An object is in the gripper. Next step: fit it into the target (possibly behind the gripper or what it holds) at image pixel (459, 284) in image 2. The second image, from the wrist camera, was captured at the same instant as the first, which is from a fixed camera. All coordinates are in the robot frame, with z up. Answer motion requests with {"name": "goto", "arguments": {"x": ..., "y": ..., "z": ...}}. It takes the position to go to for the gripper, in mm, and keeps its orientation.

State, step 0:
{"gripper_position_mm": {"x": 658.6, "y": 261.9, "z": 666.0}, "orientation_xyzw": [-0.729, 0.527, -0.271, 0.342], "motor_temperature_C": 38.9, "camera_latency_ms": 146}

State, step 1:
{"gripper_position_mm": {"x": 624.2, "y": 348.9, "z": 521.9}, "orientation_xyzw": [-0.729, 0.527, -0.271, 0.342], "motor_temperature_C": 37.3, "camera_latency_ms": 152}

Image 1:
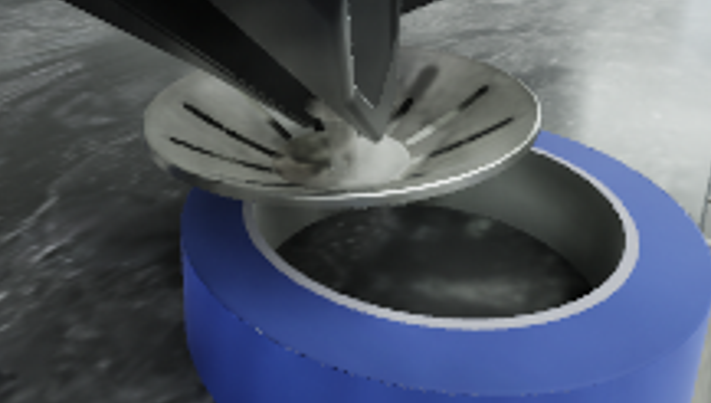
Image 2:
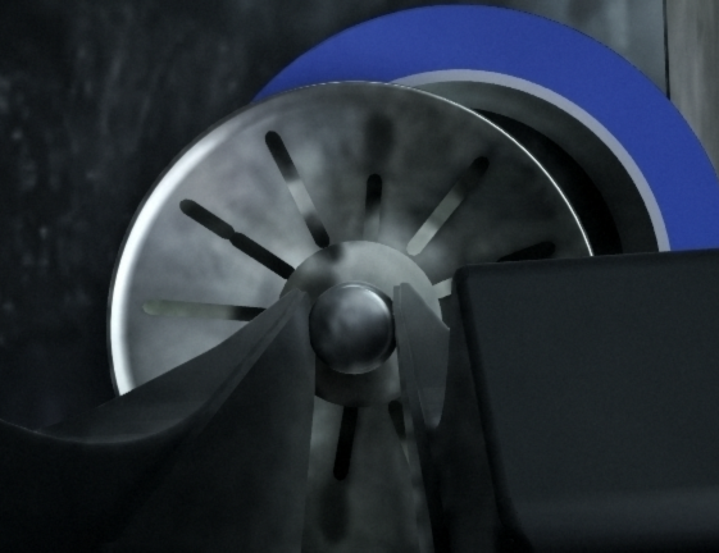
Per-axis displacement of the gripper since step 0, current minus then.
{"x": -34.4, "y": 87.0, "z": -144.1}
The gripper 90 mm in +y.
{"name": "goto", "arguments": {"x": 624.2, "y": 438.9, "z": 521.9}}
